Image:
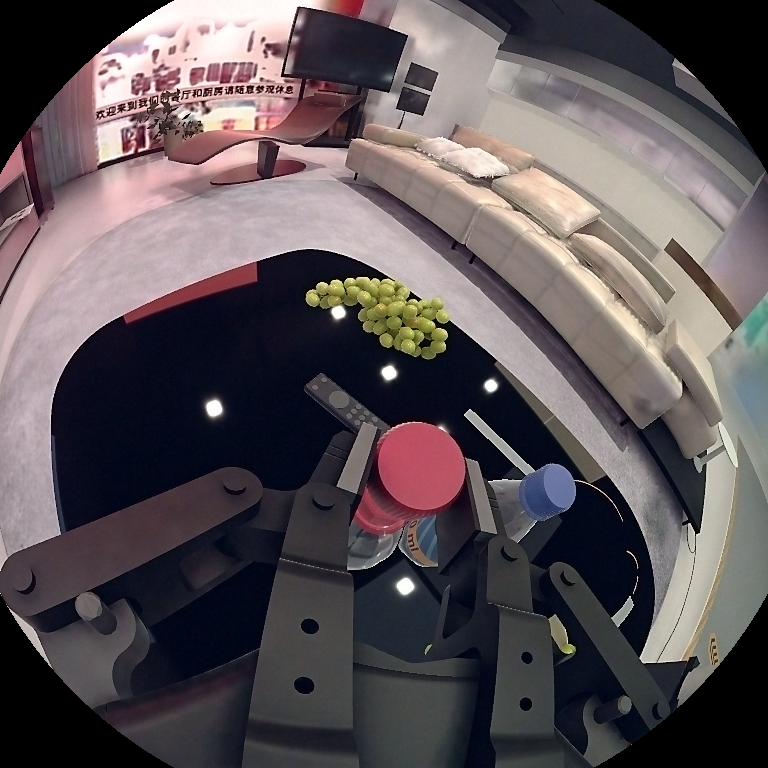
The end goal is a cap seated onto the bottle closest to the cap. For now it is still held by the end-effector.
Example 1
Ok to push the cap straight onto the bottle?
No. Tilt the cap's rear end 3° to the right and 5° toward the top of the picture, pivoting on its leading end. Move the cap 1 mm toward the top of the picture. Then slide it straight on.
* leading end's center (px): (409, 476)
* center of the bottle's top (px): (390, 492)
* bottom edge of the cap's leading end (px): (409, 520)
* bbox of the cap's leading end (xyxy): [365, 436, 450, 520]
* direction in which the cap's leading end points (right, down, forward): [-0.19, 0.50, 0.84]
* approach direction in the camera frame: [-0.25, 0.57, 0.78]
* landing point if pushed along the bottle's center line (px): (388, 495)
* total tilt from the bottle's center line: 6°
